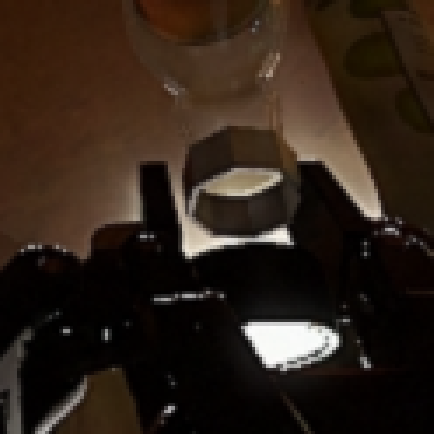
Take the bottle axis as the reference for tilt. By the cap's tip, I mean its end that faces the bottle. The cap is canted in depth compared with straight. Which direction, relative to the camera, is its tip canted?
Toward the camera
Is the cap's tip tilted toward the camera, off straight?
Yes.
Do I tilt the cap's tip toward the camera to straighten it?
No.
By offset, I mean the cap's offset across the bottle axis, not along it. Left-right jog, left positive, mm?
-4 mm
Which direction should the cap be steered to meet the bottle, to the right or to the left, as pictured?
It should be steered to the right.
